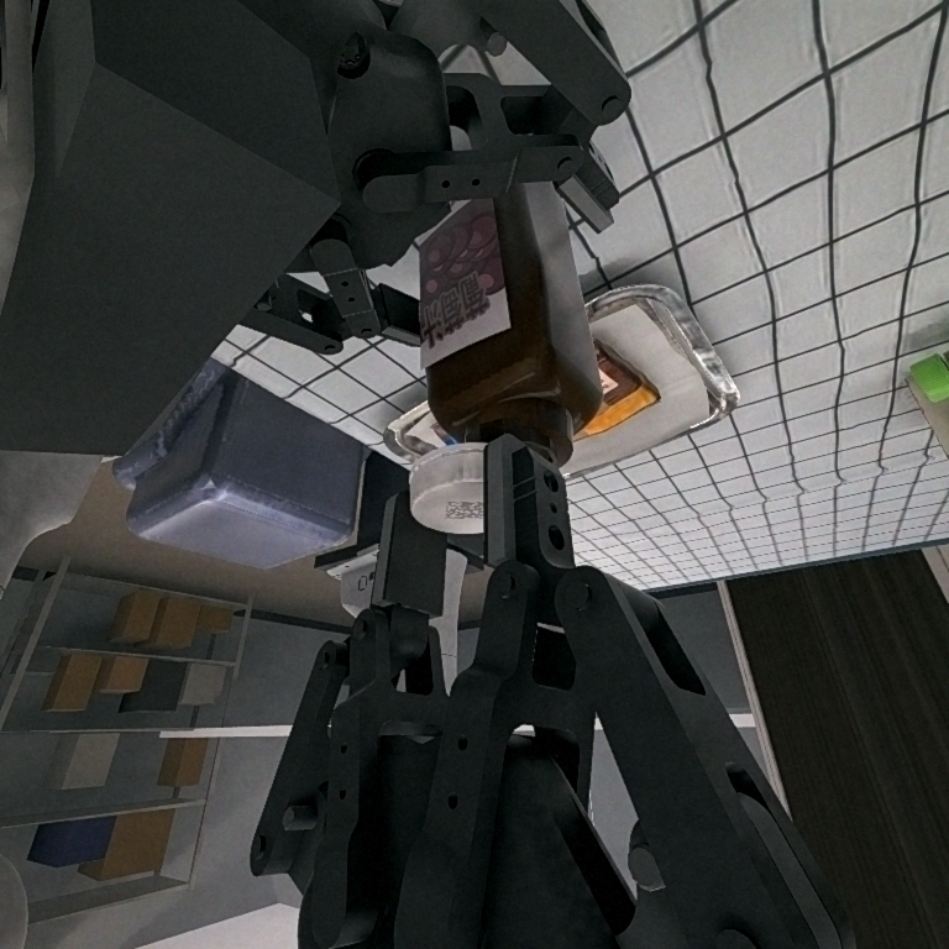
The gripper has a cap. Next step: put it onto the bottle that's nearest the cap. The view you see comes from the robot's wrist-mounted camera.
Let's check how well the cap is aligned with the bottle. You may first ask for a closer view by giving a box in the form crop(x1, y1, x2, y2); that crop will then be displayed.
crop(280, 340, 580, 640)
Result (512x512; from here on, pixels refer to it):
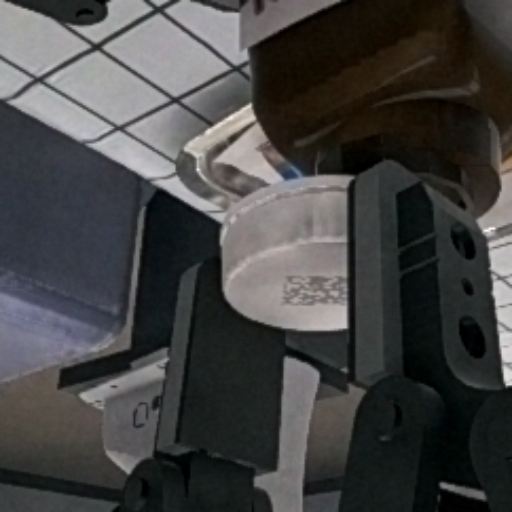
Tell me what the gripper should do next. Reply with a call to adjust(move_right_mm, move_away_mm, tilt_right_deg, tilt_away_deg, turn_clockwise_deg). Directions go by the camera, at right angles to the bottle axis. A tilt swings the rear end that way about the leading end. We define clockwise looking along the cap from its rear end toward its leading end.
adjust(13.7, 12.3, -2, 1, 0)
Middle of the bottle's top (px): (393, 213)
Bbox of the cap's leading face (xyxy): [221, 174, 426, 276]
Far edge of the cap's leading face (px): (330, 275)
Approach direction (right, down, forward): [-0.02, -0.88, 0.48]
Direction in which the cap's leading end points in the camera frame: [-0.05, -0.87, 0.49]
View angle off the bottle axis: 60°
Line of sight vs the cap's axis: 61°
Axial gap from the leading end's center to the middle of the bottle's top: 0.0101 m
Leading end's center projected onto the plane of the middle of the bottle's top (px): (324, 185)
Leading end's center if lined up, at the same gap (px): (396, 257)
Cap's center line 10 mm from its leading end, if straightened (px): (325, 278)
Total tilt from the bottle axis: 2°
